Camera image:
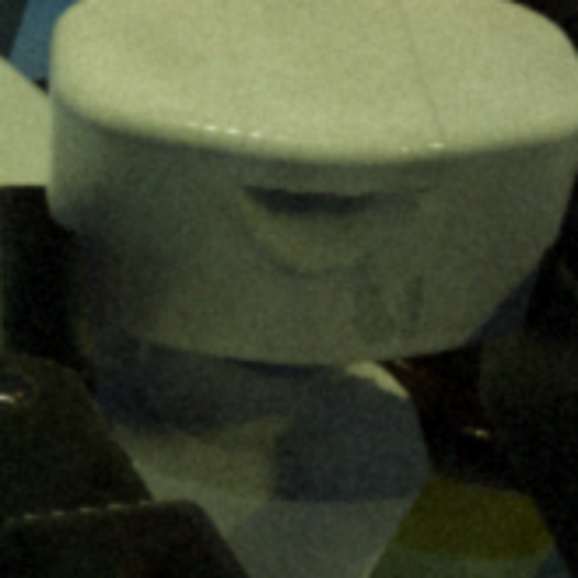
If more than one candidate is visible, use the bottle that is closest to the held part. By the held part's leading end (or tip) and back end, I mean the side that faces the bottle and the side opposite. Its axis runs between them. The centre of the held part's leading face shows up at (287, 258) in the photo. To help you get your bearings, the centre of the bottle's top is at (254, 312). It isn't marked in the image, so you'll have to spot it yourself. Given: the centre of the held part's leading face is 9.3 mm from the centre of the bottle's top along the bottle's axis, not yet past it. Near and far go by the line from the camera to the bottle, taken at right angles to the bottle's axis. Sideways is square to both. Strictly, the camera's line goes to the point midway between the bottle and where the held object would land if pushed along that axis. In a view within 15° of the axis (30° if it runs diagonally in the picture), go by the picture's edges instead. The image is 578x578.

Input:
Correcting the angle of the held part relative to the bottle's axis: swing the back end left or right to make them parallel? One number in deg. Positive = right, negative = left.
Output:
13
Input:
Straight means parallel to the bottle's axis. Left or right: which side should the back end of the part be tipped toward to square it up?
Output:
Right
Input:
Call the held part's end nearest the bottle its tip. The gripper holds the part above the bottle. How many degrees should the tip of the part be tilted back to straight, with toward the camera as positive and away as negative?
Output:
+7°
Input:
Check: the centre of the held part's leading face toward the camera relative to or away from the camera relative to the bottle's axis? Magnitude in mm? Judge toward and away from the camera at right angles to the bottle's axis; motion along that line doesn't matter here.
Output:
3 mm toward
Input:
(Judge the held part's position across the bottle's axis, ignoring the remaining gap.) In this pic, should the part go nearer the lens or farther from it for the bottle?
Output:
Farther
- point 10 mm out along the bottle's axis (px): (292, 234)
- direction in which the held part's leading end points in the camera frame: [-0.03, 0.77, 0.64]
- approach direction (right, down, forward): [-0.28, 0.76, 0.59]
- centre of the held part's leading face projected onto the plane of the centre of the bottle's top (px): (252, 331)
